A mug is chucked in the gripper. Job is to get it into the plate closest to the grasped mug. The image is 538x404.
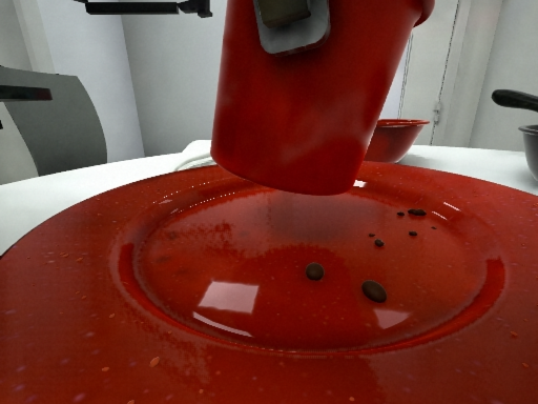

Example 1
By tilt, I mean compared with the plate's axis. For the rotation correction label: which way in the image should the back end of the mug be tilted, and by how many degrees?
Left, 13°
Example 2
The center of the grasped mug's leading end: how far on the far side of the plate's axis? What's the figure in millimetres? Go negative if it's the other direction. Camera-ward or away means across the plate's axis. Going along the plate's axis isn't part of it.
-0.3
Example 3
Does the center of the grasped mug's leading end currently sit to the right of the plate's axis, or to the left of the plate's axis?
left
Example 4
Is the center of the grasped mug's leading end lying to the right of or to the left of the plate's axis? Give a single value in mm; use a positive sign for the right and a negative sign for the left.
-1.1
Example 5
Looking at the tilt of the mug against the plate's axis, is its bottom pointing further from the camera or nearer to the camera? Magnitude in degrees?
further, 3°
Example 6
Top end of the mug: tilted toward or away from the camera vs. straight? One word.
toward
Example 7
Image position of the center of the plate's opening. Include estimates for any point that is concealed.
(283, 199)
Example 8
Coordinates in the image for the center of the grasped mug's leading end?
(281, 168)
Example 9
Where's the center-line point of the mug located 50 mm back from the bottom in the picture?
(304, 71)
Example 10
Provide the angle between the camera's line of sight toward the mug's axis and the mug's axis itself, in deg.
75°
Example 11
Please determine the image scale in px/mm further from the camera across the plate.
0.6
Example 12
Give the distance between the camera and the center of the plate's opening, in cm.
15.4 cm
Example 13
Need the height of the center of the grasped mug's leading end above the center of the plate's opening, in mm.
19.0 mm
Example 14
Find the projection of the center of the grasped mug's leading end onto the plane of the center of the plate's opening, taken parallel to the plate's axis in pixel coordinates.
(281, 199)
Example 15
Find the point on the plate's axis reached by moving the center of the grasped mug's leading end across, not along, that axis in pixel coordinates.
(283, 167)
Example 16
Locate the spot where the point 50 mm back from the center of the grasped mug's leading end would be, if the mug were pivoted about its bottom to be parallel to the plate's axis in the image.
(281, 69)
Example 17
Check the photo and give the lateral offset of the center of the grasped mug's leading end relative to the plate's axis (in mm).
1.1 mm
